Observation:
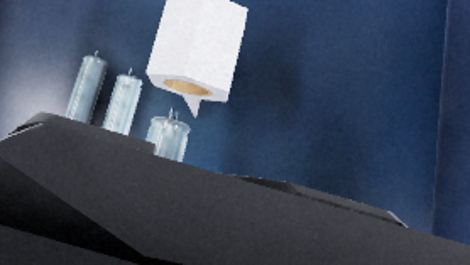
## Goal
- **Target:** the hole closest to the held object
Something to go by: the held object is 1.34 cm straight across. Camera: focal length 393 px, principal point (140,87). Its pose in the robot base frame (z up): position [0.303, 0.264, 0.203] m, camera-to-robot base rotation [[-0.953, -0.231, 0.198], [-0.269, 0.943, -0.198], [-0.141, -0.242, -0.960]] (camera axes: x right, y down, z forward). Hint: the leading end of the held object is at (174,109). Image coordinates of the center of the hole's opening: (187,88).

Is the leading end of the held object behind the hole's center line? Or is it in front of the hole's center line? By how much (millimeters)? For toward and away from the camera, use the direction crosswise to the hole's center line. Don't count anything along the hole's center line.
Unclear from this view: probably between 10 mm in front and 2 mm behind. A closer look or another angle would help.
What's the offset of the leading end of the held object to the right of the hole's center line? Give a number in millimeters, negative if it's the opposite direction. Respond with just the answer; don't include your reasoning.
-2
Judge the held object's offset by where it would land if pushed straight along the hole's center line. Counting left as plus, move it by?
-2 mm
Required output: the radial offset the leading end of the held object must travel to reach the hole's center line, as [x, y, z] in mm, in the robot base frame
[-2.0, 0.0, -3.9]
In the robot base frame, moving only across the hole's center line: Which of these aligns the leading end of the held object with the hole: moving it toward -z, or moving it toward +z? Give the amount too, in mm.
Unclear from this view: somewhere between 9 mm -z and 2 mm +z. A closer look or another angle would help.
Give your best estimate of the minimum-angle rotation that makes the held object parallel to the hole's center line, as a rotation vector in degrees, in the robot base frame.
[1, 0, 0]
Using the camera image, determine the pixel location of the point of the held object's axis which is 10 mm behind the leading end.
(167,137)
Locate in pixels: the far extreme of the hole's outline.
(186,92)
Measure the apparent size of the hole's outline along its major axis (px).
42 px
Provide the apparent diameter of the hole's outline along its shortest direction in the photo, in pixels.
9 px
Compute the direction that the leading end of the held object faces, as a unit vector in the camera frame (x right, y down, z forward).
[0.27, -0.95, 0.18]
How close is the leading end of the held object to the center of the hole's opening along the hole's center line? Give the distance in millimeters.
9 mm
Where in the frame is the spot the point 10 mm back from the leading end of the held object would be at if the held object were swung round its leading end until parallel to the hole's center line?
(167,137)
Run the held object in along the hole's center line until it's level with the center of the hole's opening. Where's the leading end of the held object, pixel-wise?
(181,84)
